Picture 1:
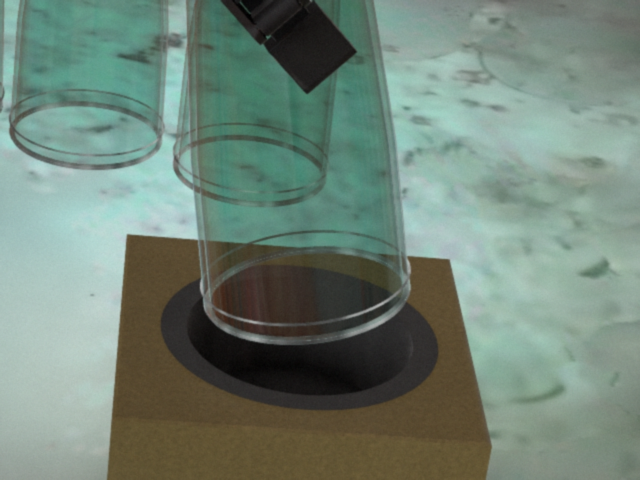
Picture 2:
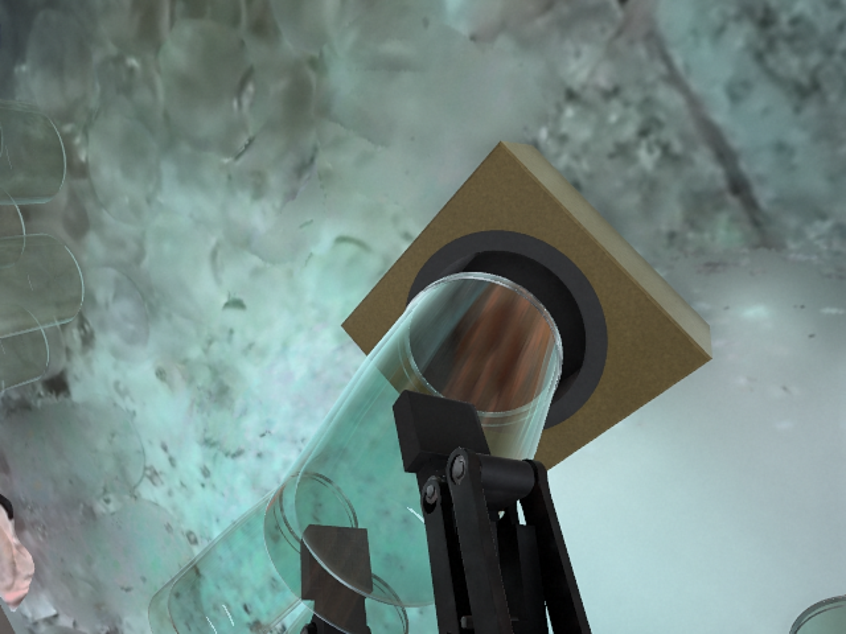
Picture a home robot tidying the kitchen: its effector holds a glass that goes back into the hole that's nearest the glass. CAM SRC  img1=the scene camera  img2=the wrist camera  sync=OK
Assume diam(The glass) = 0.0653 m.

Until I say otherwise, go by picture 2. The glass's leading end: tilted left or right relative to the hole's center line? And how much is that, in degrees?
left, 5.8°
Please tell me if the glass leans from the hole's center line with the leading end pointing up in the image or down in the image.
up
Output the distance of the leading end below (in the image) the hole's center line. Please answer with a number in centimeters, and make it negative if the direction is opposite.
0.20
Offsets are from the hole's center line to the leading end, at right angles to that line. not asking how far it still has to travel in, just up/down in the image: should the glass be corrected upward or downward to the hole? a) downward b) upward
b
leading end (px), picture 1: x=307, y=296
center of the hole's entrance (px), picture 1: x=300, y=333
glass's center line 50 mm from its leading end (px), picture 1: x=293, y=147
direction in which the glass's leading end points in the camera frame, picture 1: [0.08, 0.90, 0.42]
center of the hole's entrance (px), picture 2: x=497, y=336
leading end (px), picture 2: x=479, y=347
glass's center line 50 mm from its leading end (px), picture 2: x=440, y=419
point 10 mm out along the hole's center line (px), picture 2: x=489, y=342
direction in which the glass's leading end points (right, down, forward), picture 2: [0.34, -0.41, 0.85]
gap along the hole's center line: 1.12 cm
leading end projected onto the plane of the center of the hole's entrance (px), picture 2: x=489, y=339
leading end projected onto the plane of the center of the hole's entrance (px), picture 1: x=303, y=327
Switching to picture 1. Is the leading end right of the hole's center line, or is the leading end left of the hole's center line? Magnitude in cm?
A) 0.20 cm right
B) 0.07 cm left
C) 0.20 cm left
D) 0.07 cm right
D
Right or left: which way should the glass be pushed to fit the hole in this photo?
It should be pushed to the left.
